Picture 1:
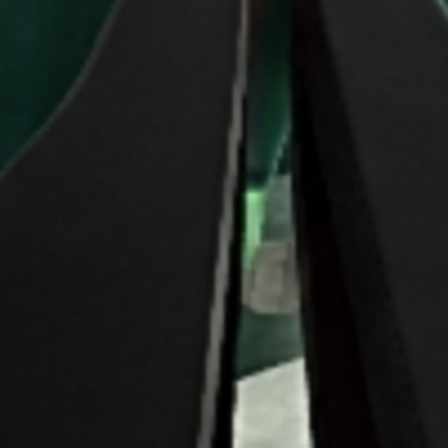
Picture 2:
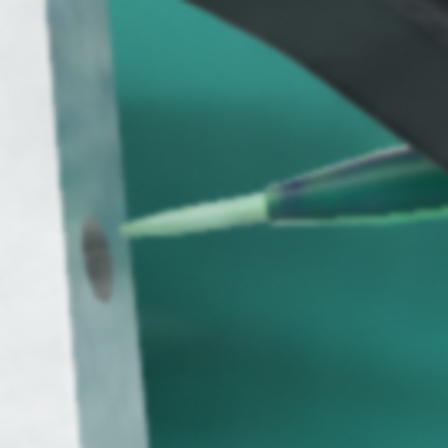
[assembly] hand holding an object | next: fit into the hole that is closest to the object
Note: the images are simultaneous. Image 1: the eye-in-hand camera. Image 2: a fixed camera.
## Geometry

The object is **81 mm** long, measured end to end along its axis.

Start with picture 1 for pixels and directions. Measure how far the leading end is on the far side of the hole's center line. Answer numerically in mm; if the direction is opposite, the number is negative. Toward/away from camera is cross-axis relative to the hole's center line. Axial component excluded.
-0.5

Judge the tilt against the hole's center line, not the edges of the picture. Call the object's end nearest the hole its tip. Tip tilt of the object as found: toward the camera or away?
As found, the tip is tilted 2° toward the camera.
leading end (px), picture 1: [245, 266]
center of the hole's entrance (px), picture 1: [273, 276]
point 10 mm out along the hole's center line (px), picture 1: [280, 213]
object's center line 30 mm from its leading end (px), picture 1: [263, 35]
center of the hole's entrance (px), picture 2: [97, 259]
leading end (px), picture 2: [121, 230]
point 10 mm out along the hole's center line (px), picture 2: [209, 238]
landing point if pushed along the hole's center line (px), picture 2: [98, 235]
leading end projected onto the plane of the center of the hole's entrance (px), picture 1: [244, 279]

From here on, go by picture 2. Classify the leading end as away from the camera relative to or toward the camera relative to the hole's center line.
away

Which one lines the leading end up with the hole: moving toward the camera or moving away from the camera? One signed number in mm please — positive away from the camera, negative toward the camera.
-1.5

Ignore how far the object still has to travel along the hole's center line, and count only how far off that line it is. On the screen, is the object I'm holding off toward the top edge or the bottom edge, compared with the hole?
top

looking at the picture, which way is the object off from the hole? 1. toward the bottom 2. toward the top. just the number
2

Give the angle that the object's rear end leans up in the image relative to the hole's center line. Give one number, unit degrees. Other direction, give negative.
-1

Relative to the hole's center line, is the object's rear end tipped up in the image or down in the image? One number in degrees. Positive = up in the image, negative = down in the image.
-1

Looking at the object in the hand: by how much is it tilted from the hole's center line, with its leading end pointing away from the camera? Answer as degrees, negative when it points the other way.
-1
